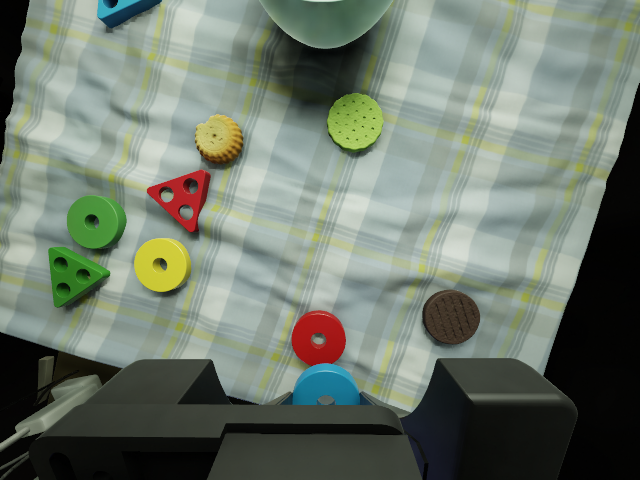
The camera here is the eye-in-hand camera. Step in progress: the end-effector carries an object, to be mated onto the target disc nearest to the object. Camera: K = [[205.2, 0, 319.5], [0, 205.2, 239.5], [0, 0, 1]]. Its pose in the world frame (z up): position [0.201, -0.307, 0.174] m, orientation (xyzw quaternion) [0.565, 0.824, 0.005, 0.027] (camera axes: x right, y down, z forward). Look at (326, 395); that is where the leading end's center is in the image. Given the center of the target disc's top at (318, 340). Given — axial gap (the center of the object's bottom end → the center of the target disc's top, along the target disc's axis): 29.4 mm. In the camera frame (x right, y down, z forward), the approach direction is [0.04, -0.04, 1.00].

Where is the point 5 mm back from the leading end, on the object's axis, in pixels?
(326, 401)
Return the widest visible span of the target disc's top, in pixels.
55 px
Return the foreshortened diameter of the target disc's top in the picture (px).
53 px
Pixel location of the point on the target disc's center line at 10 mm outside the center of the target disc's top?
(317, 347)
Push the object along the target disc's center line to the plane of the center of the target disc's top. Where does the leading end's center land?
(326, 367)
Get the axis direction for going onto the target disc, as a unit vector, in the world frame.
[0.00, 0.00, -1.00]
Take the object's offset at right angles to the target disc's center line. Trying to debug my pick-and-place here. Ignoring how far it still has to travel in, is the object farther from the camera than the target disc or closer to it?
Farther
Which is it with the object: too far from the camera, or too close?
Too far from the camera, 22 mm.
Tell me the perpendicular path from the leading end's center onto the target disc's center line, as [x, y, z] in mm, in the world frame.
[-18.3, -14.0, 0.0]
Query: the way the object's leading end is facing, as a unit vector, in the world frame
[0.02, -0.01, -1.00]
